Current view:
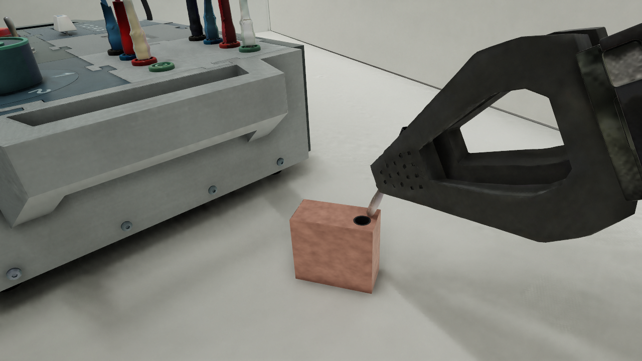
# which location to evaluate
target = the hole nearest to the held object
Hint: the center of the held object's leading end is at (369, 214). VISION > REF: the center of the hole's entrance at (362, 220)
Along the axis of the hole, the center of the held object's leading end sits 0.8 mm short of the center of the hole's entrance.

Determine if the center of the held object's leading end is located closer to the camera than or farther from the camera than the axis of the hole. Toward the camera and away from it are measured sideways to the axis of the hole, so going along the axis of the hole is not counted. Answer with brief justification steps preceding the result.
Lower end at (369, 214), hole at (362, 220)
Gap along the axis ≈ 0.8 mm
Pushed straight in, it lands at (369, 216)
Its miss has a component of 4.6 px farther from the camera
Scale that way ≈ 1.3 px/mm
Offset = 4.6 / 1.3 = 3.5 mm
So: farther
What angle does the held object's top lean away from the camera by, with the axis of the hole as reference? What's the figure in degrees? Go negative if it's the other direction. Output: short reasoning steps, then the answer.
Lower end at (369, 214)
10 mm back along its center line: (377, 197)
If it were straight, that would be at (369, 195)
The difference has a component of 0.8 px closer to the camera
At about 1.23 px/mm, that's 0.8 / 1.23 = 0.7 mm
Its top leans asin(0.7 / 10) = 4° that way, so its lower end points farther from the camera
So: -4
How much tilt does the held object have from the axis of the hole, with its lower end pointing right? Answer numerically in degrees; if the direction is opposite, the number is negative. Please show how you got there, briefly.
Lower end at (369, 214)
10 mm back along its center line: (377, 197)
If it were straight, that would be at (369, 195)
The difference has a component of 7.6 px right
At about 2.35 px/mm, that's 7.6 / 2.35 = 3.2 mm
Its top leans asin(3.2 / 10) = 19° that way, so its lower end points left
So: -19
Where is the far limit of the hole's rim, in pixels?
(362, 216)
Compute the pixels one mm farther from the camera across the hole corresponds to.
1.3
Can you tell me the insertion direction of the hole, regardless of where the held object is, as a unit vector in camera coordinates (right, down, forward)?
[0.05, 0.87, 0.49]
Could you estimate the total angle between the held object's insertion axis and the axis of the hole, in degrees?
19 degrees
